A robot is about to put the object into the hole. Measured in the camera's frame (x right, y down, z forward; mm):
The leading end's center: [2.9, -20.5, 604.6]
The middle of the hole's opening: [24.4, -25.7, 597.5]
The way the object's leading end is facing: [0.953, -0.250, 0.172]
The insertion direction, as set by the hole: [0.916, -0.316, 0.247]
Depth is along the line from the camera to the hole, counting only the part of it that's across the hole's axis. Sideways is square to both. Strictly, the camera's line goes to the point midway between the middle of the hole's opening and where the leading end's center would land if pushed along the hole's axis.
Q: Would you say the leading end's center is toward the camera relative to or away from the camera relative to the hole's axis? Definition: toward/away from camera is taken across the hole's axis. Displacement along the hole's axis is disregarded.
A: Away

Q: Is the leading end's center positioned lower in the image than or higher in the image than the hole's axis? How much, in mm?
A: Higher, 1.7 mm

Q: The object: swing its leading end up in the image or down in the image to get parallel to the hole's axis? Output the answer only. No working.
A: Up

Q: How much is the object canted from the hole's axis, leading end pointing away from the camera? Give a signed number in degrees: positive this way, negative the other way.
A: -4.5
